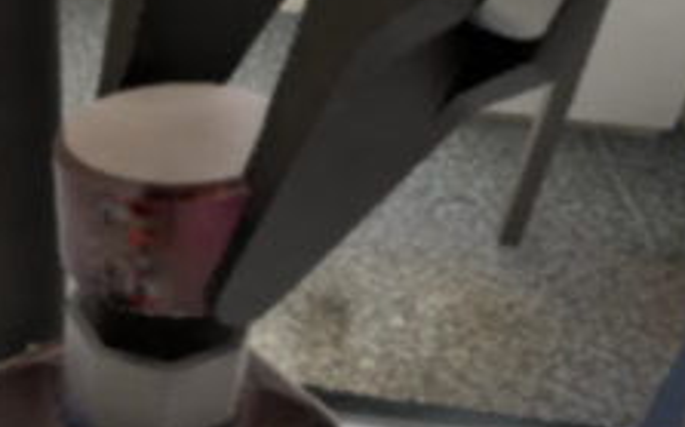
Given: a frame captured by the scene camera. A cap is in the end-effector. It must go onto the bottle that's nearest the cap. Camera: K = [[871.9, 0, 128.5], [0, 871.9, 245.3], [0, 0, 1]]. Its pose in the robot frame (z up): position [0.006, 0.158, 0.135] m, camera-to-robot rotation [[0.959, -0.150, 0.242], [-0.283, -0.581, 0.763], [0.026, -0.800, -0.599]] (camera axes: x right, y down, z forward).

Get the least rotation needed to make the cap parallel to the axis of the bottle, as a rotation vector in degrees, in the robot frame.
[6, 2, 0]

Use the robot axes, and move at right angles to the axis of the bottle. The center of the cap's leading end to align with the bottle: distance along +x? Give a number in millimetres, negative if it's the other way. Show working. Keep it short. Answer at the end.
Move right ≈ -2.0 mm, along [0.93, -0.36, 0.00]
Move to the far side ≈ -1.6 mm, along [0.36, 0.93, 0.00]
x: -2.0 × 0.93 + -1.6 × 0.36 = -2.4 mm
So: -2.4

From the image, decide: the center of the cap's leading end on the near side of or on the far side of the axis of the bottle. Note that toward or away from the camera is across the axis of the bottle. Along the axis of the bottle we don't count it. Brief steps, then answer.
Bottom at (180,248), bottle at (159,303)
Gap along the axis ≈ 7.1 mm
Pushed straight on, it lands at (177,296)
Its miss has a component of 8.7 px to the far side
Scale that way ≈ 5.46 px/mm
Offset = 8.7 / 5.46 = 1.6 mm
So: far side

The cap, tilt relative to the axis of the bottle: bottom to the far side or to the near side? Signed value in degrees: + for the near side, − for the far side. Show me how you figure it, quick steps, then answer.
If it were straight, the cap would be seen about 53° from end-on
It's seen about 58° from end-on
Its tail end leans 58 - 53 = 5° to the far side, so its bottom points to the near side
So: 5

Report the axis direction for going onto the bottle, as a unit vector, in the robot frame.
[0.00, 0.00, -1.00]

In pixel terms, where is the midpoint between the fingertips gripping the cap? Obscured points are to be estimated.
(156,264)

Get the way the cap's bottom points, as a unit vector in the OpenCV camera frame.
[0.03, 0.85, 0.53]

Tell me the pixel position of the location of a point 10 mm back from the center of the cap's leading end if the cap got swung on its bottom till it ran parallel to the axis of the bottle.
(186,174)

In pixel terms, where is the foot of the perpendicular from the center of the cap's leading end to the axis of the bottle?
(162,255)

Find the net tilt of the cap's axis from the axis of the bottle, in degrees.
6
